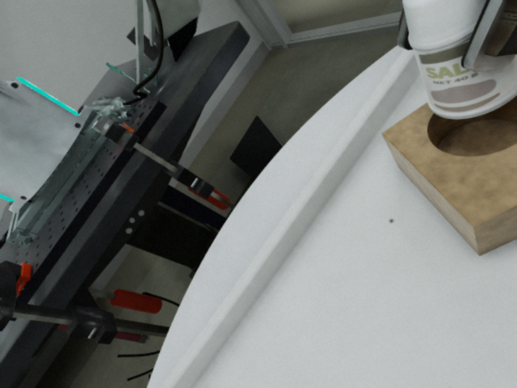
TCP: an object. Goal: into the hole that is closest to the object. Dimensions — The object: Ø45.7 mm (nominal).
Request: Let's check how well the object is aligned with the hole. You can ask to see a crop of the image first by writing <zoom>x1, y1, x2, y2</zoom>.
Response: <zoom>297, 0, 517, 220</zoom>
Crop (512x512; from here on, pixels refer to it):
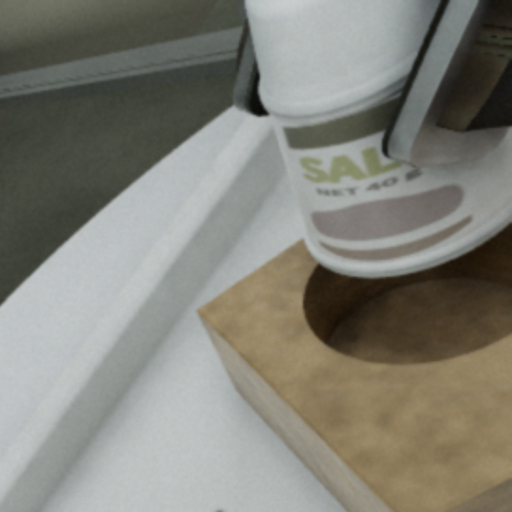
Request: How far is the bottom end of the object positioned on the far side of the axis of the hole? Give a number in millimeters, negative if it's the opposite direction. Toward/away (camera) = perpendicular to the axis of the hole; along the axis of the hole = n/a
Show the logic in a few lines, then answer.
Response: Bottom at x=412, y=200, hole at x=419, y=280
Gap along the axis ≈ 12.7 mm
Pushed straight in, it lands at x=416, y=236
Its miss has a component of 43.7 px further from the camera
Scale that way ≈ 3.0 px/mm
Offset = 43.7 / 3.0 = 14.6 mm
Final answer: 14.6
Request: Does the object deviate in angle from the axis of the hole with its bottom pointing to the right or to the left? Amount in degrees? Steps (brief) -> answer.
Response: Bottom at x=412, y=200
50 mm back along its center line: x=356, y=28
If it were straight, that would be at x=390, y=12
The difference has a component of 37.3 px to the left
At about 6.85 px/mm, that's 37.3 / 6.85 = 5.4 mm
Its rear end leans asin(5.4 / 50) = 6° that way, so its bottom points to the right
Final answer: Right, 6°
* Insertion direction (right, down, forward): [0.60, 0.47, 0.65]
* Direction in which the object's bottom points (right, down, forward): [0.68, 0.45, 0.58]
